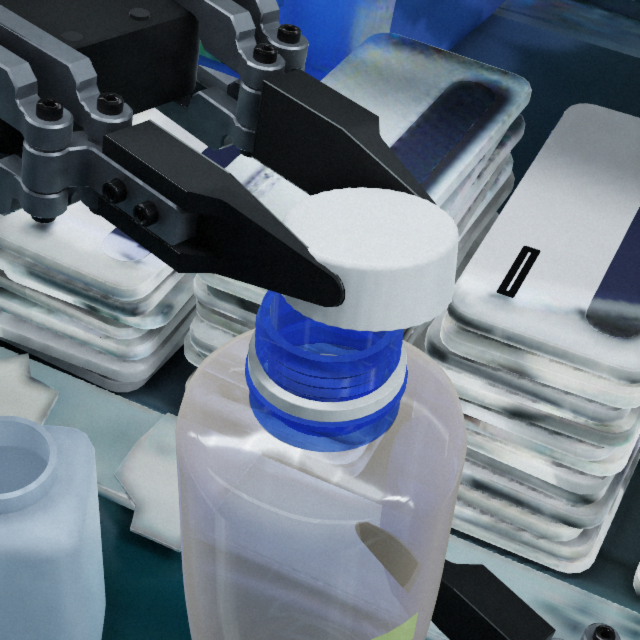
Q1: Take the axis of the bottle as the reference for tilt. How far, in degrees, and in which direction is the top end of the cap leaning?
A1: 2° to the left
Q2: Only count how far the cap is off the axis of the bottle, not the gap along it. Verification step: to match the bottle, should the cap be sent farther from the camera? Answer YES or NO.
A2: NO
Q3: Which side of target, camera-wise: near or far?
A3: Far.
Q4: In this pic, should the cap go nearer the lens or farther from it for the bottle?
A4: Nearer
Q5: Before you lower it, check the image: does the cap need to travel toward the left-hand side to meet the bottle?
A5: Yes
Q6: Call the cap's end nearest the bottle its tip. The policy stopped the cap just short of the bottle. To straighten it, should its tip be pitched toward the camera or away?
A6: Its tip should be pitched away from the camera.
